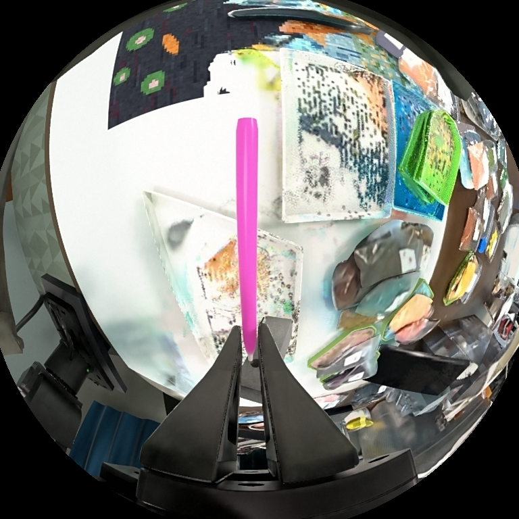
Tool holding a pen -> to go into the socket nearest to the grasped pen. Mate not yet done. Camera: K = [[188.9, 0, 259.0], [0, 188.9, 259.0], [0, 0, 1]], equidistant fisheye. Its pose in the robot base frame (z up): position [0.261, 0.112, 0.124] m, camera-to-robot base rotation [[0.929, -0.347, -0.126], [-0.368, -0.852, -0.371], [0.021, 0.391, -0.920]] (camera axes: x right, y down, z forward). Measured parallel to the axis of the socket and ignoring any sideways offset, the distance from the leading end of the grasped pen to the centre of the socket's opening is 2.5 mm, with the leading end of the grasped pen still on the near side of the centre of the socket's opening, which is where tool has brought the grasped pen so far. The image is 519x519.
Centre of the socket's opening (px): (255, 363)
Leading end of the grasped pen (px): (250, 359)
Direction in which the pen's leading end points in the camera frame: [-0.01, 0.88, 0.48]
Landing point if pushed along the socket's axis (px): (251, 361)

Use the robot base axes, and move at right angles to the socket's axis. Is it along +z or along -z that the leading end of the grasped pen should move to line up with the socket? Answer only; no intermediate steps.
+z

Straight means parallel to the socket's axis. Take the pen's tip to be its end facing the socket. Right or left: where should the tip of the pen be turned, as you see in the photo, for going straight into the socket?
right

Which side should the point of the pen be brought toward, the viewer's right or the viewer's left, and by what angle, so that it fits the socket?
The viewer's right, 5°

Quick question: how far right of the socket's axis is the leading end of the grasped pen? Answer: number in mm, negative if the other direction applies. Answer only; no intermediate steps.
-3

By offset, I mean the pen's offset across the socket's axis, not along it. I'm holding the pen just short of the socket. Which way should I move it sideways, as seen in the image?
Right.

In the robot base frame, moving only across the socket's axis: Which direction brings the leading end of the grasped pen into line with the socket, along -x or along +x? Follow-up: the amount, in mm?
+x, 3 mm

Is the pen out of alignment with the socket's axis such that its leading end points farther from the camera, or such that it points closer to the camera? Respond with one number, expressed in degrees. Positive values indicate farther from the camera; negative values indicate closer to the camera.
7

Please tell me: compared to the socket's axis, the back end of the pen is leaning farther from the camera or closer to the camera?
Closer

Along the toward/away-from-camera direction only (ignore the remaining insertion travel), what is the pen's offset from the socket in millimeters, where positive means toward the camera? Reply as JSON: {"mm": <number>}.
{"mm": -2}

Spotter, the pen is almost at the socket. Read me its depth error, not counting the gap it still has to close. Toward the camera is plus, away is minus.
-2 mm

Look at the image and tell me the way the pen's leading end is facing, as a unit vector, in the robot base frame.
[-0.38, -0.92, -0.10]

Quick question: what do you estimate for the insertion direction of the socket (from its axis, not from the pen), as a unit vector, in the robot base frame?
[-0.27, -0.96, 0.00]

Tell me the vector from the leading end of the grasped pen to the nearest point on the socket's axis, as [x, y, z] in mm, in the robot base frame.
[3.0, -0.8, 1.6]
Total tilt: 9 degrees
